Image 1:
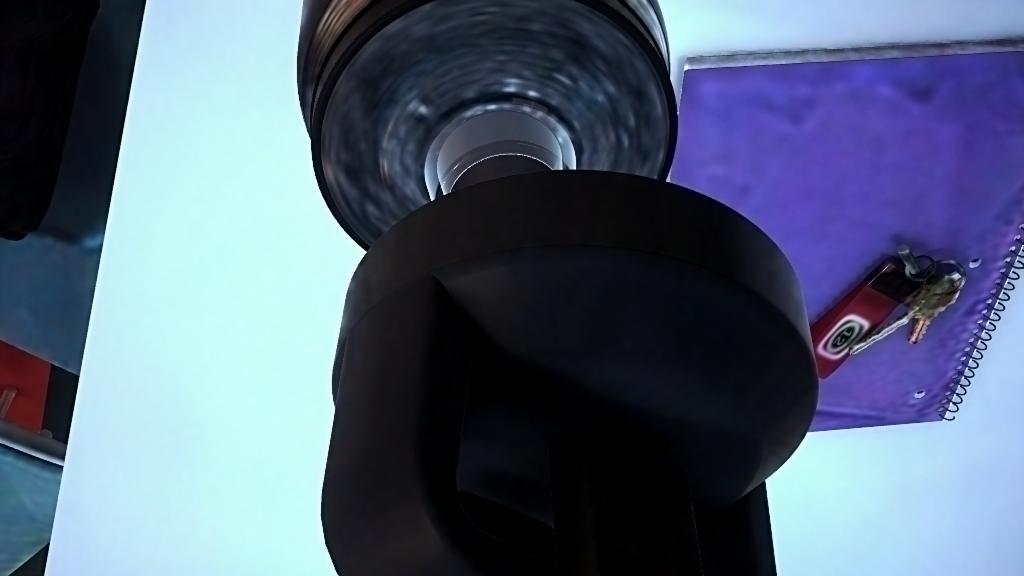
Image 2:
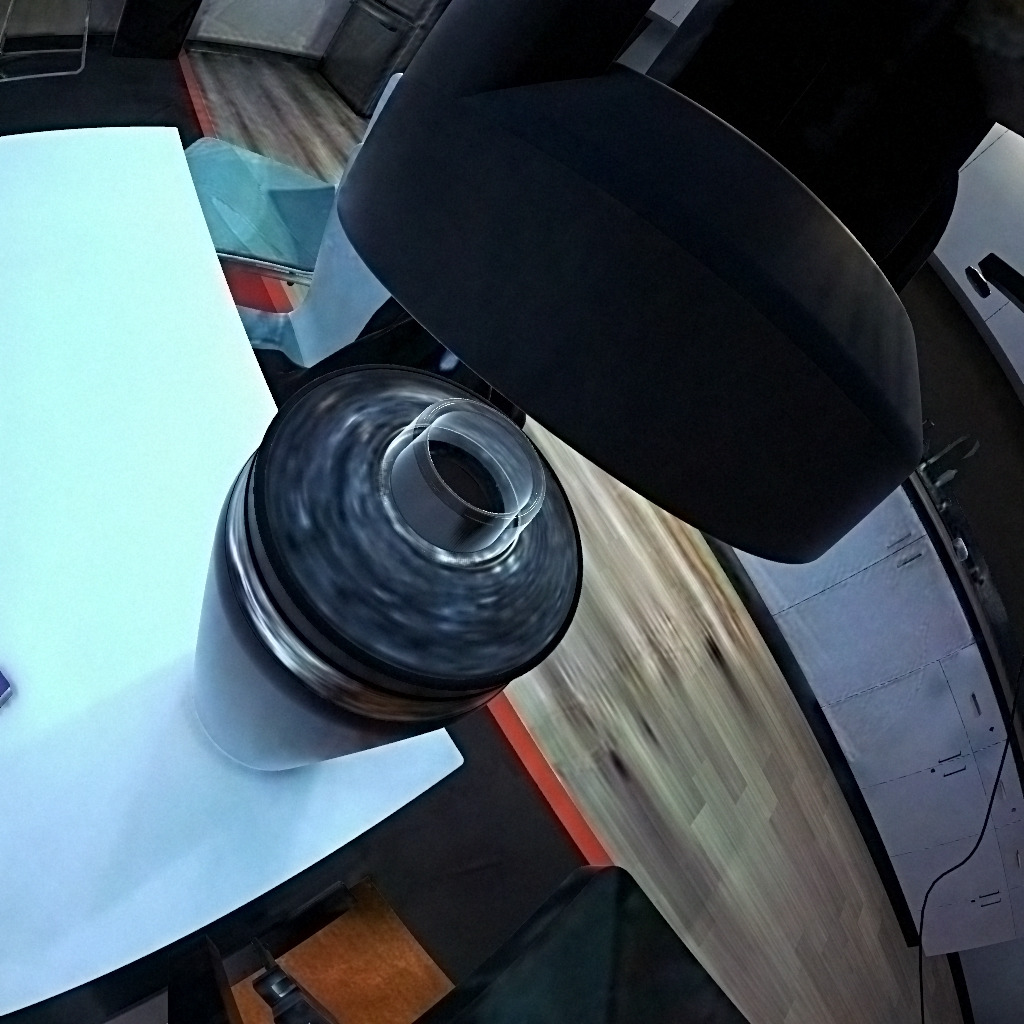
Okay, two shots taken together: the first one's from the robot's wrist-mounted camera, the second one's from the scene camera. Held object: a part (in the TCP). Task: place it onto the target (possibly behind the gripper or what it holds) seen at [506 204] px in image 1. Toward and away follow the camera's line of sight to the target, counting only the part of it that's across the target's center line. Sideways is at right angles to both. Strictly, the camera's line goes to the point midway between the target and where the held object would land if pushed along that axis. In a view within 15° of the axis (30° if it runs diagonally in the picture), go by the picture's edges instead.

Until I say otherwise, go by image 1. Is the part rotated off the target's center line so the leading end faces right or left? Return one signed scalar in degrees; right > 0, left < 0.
10
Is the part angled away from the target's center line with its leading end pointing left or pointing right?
right
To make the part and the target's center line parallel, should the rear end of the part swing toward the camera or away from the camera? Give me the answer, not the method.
toward
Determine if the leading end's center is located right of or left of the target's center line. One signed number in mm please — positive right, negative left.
6.8
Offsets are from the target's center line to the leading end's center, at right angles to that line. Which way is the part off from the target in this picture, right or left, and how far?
Right, 6.8 mm
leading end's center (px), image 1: (571, 338)
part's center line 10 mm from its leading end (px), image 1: (571, 387)
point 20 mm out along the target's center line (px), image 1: (518, 271)
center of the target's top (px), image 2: (486, 456)
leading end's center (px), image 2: (616, 325)
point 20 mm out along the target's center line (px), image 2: (552, 388)
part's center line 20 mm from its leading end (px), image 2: (711, 206)
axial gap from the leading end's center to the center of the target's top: 38.0 mm
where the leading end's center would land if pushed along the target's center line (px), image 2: (468, 476)
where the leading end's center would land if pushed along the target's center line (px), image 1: (541, 202)
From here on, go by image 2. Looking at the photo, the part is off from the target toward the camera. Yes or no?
Yes
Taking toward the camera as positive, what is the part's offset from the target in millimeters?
6.9 mm
